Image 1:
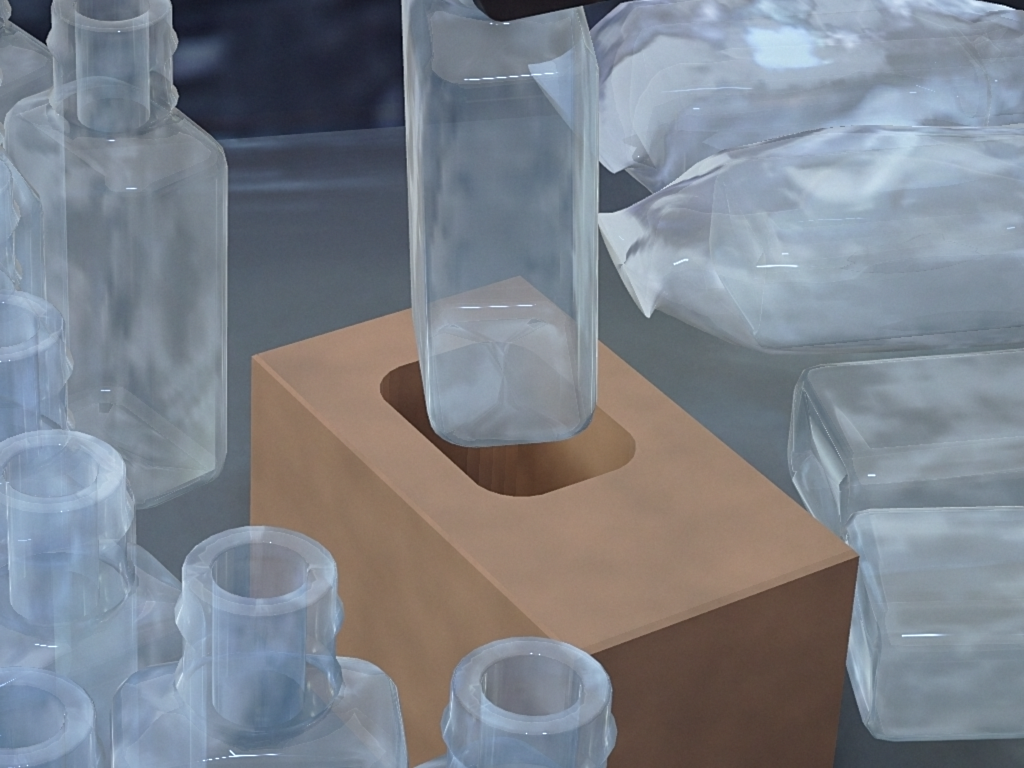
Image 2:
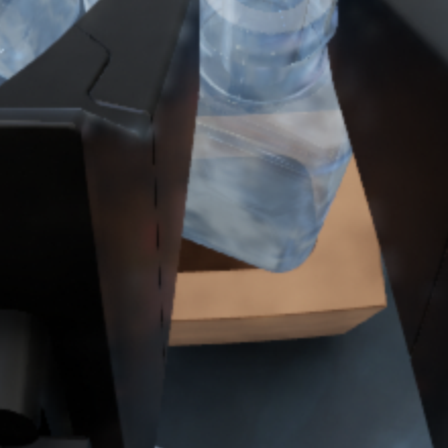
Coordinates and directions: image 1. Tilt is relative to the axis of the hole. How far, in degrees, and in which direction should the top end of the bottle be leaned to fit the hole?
3° to the right
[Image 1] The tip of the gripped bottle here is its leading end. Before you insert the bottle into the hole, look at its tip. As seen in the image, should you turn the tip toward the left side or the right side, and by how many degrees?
The left side, 3 degrees
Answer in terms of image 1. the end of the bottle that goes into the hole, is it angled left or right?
right
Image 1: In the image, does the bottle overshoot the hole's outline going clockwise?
Yes.
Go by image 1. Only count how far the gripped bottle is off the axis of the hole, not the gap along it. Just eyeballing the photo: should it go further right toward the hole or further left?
It should go further right.
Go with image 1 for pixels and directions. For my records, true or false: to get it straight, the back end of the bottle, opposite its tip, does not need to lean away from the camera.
False
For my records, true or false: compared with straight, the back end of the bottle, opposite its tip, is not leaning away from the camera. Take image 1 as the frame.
True
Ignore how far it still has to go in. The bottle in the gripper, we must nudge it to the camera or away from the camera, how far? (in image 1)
To the camera, 1.4 mm.
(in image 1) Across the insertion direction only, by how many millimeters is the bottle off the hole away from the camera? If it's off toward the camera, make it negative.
+1.4 mm
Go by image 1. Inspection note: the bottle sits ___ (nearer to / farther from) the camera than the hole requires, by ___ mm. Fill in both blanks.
Farther from, 1.4 mm
